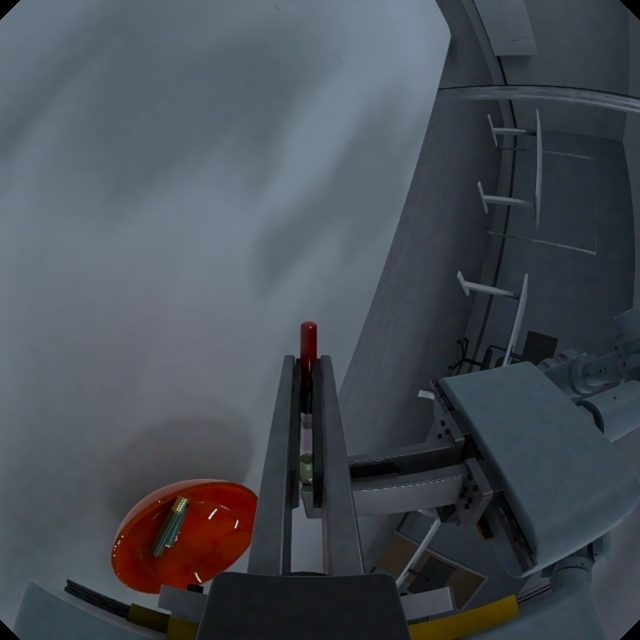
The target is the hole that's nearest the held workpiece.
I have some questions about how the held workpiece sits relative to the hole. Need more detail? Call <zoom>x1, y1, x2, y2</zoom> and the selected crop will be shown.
<zoom>280, 400, 380, 500</zoom>
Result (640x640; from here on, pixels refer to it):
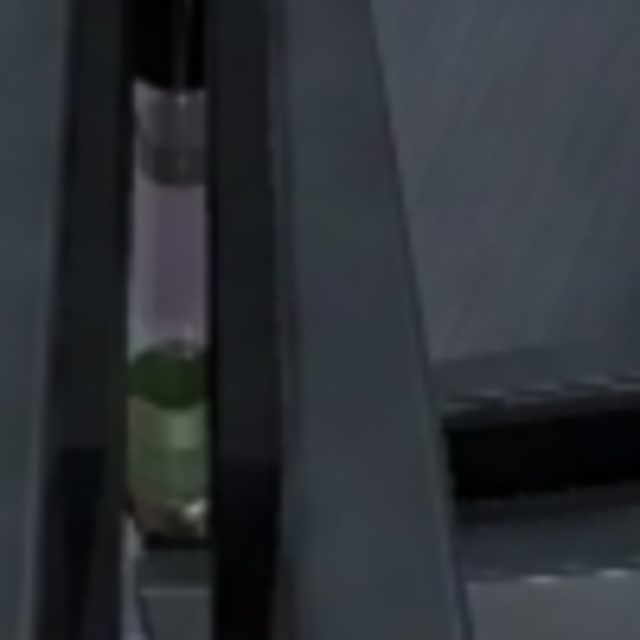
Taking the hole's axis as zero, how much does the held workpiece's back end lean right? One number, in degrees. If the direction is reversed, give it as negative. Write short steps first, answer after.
Leading end at (180, 331)
30 mm back along its center line: (180, 51)
If it were straight, that would be at (141, 46)
The difference has a component of 37.4 px right
At about 14.45 px/mm, that's 37.4 / 14.45 = 2.6 mm
Its back end leans asin(2.6 / 30) = 5° that way, so its leading end points left
=> 5
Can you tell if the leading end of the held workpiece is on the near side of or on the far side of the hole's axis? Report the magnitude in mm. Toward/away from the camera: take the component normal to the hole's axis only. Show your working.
Leading end at (180, 331), hole at (173, 375)
Gap along the axis ≈ 2.8 mm
Pushed straight in, it lands at (183, 354)
Its miss has a component of 19.2 px to the far side
Scale that way ≈ 9.23 px/mm
Offset = 19.2 / 9.23 = 2.1 mm
=> 2.1 mm to the far side
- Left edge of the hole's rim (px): (127, 380)
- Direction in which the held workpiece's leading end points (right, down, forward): [-0.02, 0.91, 0.41]
